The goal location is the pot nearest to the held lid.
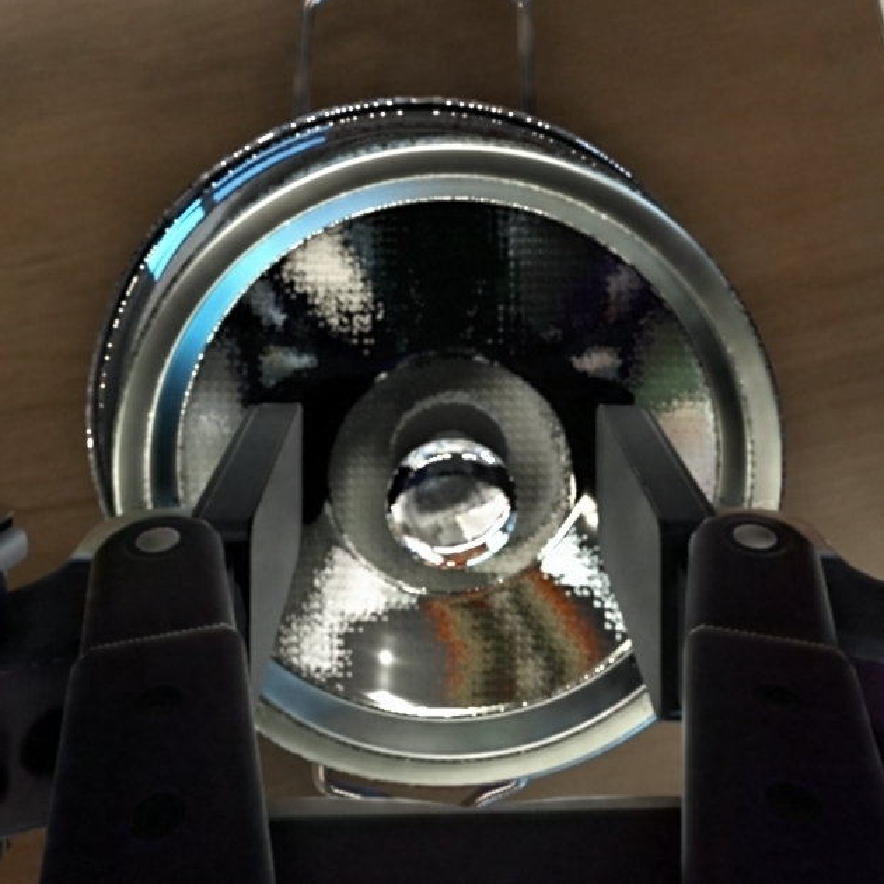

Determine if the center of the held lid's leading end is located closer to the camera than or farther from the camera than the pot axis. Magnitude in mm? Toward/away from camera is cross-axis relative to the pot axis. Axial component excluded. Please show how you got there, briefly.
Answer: Leading end at [451, 461], pot at [418, 424]
Gap along the axis ≈ 1.3 mm
Pushed straight on, it lands at [451, 457]
Its miss has a component of 34.0 px farther from the camera
Scale that way ≈ 6.32 px/mm
Offset = 34.0 / 6.32 = 5.4 mm
Answer: 5.4 mm farther
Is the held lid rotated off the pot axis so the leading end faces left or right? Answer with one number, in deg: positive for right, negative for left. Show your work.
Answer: Leading end at [451, 461]
10 mm back along its center line: [452, 497]
If it were straight, that would be at [453, 498]
The difference has a component of 0.9 px left
At about 7.17 px/mm, that's 0.9 / 7.17 = 0.1 mm
Its tail end leans asin(0.1 / 10) = 1° that way, so its leading end points right
Answer: 1
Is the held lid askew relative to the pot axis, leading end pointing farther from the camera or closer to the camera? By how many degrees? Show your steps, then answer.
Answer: Leading end at [451, 461]
10 mm back along its center line: [452, 497]
If it were straight, that would be at [453, 498]
The difference has a component of 1.2 px closer to the camera
At about 6.82 px/mm, that's 1.2 / 6.82 = 0.2 mm
Its tail end leans asin(0.2 / 10) = 1° that way, so its leading end points farther from the camera
Answer: 1° farther
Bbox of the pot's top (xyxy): [85, 97, 742, 730]
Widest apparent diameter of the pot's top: 659 px
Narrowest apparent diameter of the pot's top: 626 px
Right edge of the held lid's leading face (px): [732, 455]
